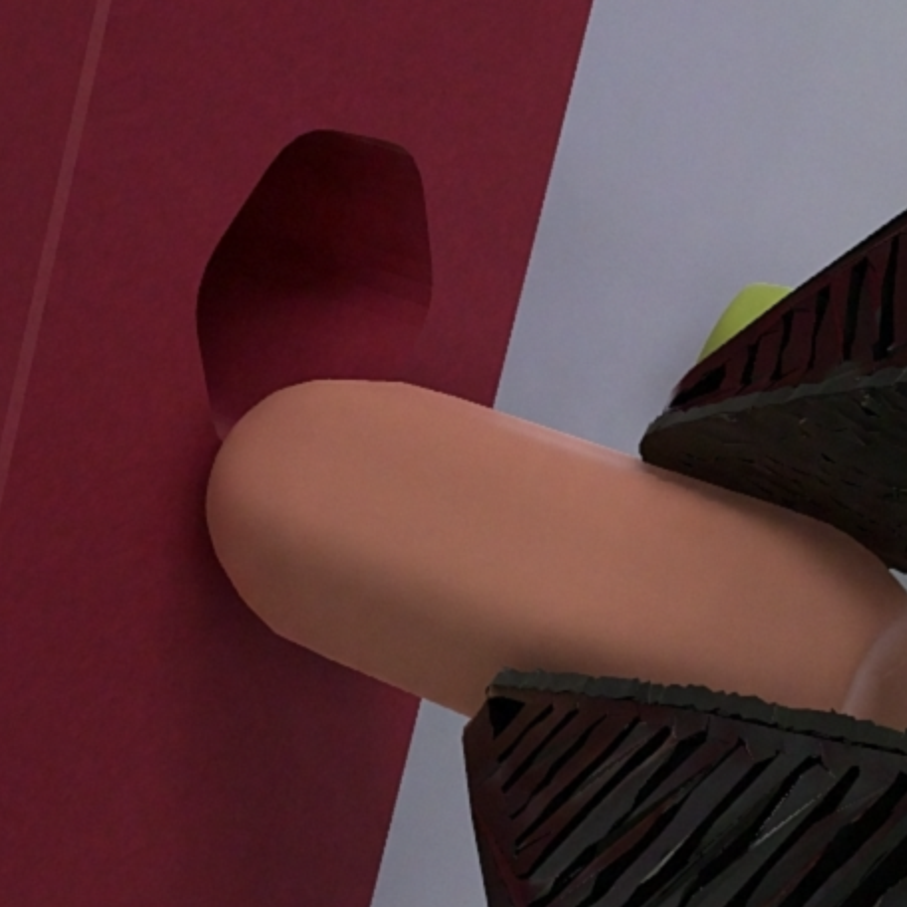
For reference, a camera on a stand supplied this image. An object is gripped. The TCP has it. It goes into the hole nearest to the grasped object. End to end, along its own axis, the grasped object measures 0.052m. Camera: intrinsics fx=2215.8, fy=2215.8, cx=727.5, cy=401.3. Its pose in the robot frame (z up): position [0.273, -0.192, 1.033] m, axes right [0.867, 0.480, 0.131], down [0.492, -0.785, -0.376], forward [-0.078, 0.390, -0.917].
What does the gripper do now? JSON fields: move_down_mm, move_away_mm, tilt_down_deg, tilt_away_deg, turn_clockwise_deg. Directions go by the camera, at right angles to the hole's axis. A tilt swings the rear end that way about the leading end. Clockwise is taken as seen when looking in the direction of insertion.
{"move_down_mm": -13.9, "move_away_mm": -0.1, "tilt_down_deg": 1, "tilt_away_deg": 1, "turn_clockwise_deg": 0}

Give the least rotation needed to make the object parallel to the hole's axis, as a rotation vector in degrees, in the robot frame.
[0, 1, 0]

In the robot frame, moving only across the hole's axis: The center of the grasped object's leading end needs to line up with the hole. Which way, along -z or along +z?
+z

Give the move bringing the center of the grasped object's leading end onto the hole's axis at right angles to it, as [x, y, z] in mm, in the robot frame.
[-2.4, 12.9, 4.8]

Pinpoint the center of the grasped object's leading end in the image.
(268, 478)

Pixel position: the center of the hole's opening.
(322, 298)

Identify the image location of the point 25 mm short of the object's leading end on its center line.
(535, 579)

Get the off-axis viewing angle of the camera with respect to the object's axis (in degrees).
50.4

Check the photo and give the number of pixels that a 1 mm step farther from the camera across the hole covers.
8.6

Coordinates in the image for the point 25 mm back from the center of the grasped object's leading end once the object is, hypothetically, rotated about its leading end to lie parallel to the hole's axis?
(536, 585)

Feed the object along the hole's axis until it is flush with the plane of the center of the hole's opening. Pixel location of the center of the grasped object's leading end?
(256, 473)
